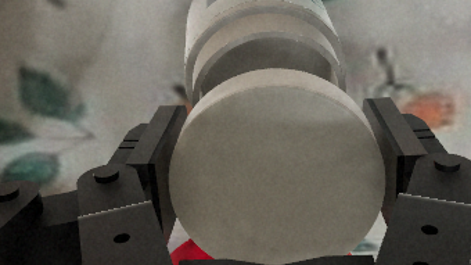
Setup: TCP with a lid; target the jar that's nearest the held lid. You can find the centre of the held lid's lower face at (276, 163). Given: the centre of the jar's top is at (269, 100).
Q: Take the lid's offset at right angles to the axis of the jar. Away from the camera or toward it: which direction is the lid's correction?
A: Toward the camera.
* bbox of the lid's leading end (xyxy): [177, 68, 377, 248]
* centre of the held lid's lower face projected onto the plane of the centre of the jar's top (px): (268, 119)
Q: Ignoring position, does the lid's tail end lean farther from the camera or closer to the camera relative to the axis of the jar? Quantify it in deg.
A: closer, 13°
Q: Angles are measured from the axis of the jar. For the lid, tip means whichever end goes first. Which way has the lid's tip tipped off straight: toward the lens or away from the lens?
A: Away from the lens, by 13°.
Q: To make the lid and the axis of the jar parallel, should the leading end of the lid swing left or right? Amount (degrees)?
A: left, 4°
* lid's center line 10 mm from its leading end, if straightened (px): (280, 190)
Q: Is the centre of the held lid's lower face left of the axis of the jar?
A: yes
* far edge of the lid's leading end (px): (289, 247)
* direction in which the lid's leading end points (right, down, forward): [0.03, -0.33, 0.94]
